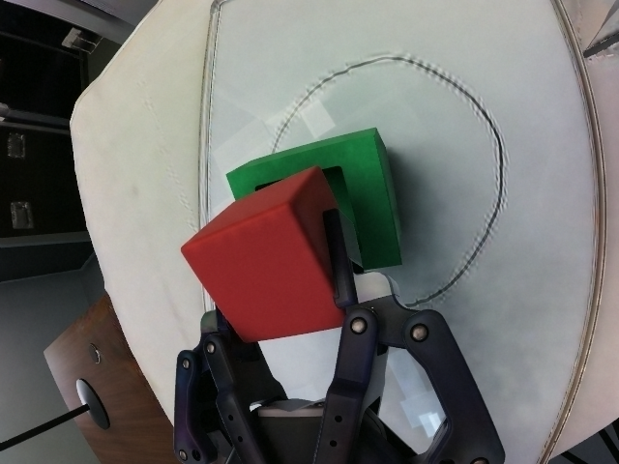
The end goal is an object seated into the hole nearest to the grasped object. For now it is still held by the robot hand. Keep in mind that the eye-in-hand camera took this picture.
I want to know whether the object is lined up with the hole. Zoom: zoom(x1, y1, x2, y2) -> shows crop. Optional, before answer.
zoom(180, 120, 380, 320)
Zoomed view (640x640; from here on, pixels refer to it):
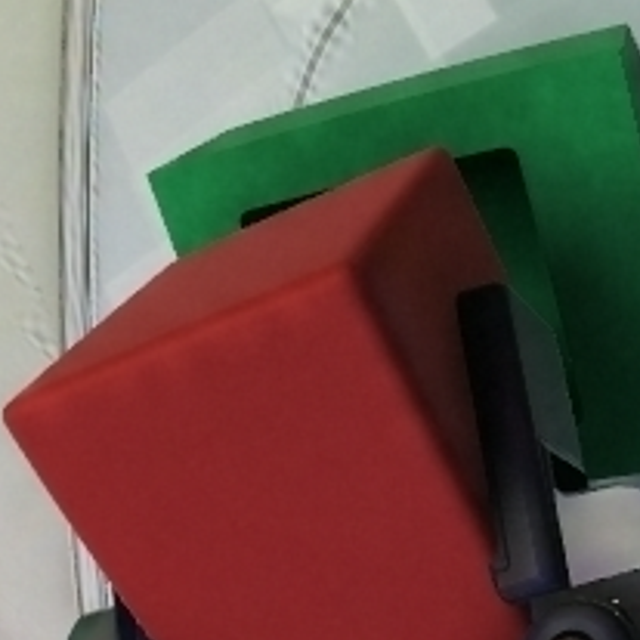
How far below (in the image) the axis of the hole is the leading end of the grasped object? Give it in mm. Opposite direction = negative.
-4.5
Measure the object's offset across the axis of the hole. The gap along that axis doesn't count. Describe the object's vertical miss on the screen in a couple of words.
Too far up
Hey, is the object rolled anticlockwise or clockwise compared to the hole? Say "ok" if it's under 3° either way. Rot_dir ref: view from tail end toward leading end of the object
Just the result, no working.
Anticlockwise
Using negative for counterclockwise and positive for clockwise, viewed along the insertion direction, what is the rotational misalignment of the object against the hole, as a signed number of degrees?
-9°
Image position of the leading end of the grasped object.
(371, 347)
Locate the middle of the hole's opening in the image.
(411, 318)
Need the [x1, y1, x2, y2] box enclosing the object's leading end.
[169, 139, 580, 512]
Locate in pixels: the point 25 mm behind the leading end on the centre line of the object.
(324, 428)
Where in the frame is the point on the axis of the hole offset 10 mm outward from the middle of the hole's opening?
(397, 341)
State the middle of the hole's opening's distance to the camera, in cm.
16.8 cm
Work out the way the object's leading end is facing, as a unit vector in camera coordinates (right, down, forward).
[0.21, -0.44, 0.87]
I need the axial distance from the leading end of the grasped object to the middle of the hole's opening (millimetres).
22.3
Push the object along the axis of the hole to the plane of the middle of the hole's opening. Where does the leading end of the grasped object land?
(405, 294)
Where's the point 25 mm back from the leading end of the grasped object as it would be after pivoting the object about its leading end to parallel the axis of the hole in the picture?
(320, 425)
